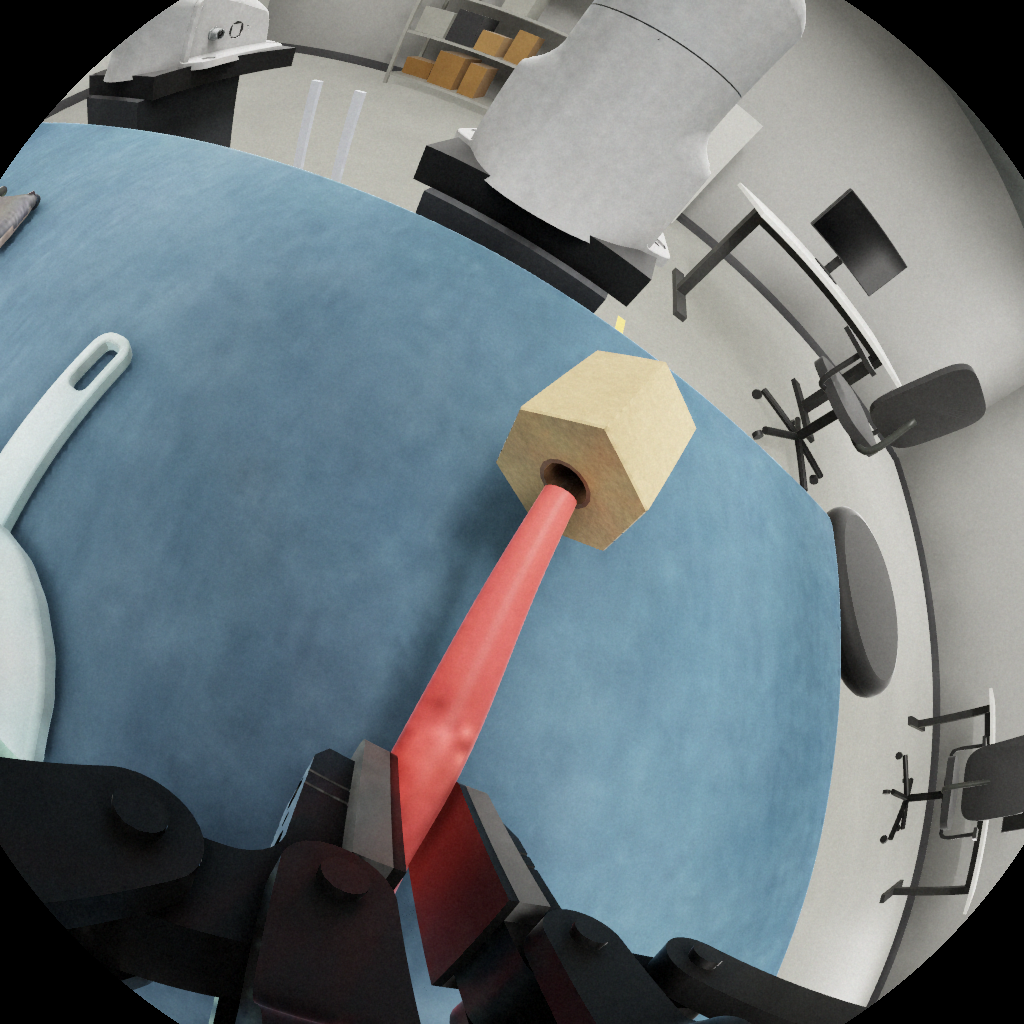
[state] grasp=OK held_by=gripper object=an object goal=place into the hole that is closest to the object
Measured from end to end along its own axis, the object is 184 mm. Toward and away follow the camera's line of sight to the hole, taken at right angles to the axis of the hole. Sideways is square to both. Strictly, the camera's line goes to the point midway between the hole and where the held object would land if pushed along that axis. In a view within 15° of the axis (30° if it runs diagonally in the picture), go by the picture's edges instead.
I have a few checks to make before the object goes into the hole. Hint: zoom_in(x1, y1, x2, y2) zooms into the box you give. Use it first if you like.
zoom_in(420, 420, 640, 640)
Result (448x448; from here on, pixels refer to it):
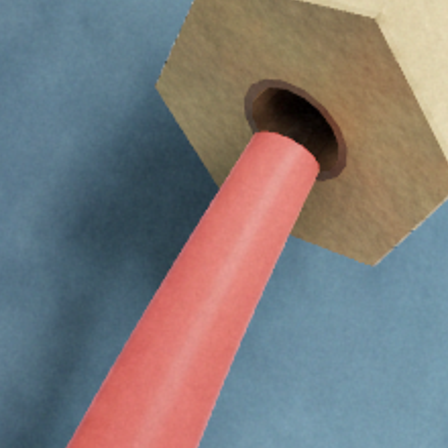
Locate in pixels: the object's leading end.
(285, 154)
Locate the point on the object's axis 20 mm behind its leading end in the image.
(198, 318)
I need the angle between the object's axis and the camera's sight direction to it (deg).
65.0
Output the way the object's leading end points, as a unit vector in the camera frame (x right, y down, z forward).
[0.46, -0.82, 0.34]
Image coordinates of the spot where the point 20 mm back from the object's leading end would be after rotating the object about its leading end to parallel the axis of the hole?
(174, 277)
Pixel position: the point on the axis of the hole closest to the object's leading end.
(279, 147)
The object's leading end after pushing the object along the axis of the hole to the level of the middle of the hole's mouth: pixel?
(300, 137)
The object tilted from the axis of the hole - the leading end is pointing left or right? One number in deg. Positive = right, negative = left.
-13.0
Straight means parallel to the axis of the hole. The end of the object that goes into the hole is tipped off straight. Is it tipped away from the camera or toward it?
toward
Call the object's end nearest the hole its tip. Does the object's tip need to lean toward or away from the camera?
It needs to lean away from the camera.
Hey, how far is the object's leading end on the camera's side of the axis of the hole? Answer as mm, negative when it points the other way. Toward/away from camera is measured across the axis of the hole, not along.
-0.2
